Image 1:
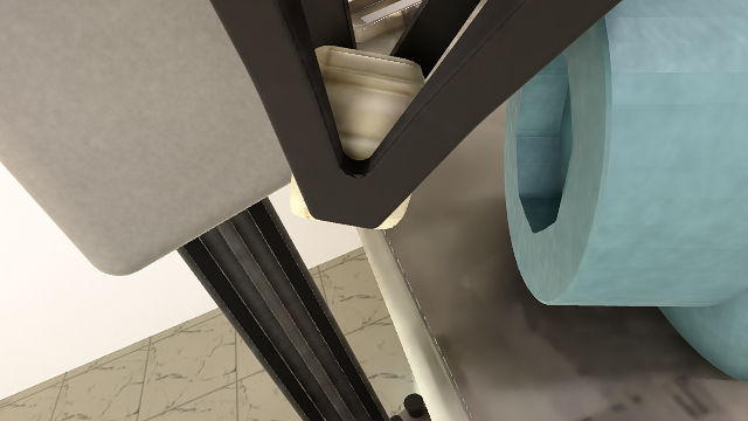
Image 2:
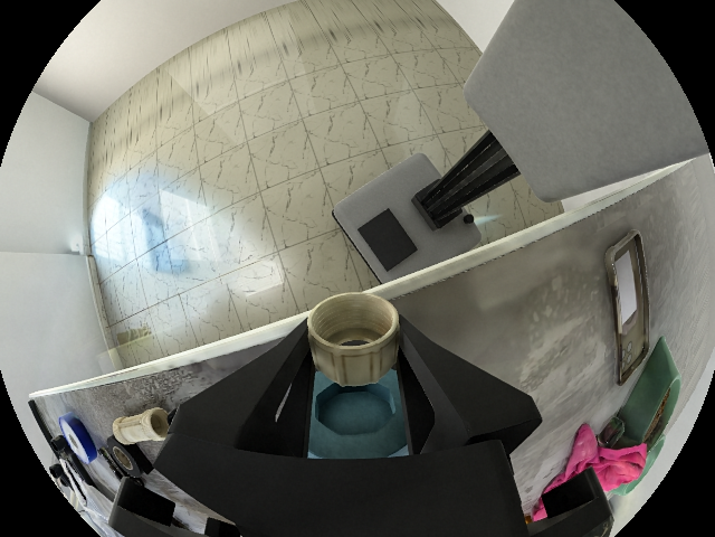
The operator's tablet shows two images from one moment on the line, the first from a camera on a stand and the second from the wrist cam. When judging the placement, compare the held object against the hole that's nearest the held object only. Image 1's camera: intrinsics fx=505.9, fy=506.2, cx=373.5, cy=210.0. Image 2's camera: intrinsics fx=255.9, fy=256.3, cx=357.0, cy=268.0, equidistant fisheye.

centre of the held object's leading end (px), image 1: [410, 149]
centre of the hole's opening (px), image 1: [538, 138]
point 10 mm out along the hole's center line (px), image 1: [493, 138]
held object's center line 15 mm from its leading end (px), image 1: [347, 139]
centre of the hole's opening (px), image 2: [354, 404]
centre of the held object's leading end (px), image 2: [355, 357]
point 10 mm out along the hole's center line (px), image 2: [353, 390]
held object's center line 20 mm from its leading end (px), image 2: [353, 325]
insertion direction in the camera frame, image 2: [0.05, 0.95, 0.29]
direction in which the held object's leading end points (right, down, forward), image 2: [0.05, 0.88, 0.47]
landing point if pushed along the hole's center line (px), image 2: [358, 398]
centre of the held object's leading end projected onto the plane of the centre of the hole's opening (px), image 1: [533, 149]
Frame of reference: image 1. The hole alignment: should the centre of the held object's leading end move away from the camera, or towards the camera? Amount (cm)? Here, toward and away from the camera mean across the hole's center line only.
towards, 0.4 cm
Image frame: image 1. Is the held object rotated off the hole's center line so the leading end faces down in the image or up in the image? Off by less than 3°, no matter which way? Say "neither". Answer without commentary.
down
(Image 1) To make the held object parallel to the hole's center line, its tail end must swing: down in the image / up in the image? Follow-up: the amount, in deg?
down, 9°
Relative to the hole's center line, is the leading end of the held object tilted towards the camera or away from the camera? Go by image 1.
away
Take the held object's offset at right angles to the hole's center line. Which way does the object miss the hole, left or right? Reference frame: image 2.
right
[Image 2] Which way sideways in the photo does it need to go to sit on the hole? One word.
left
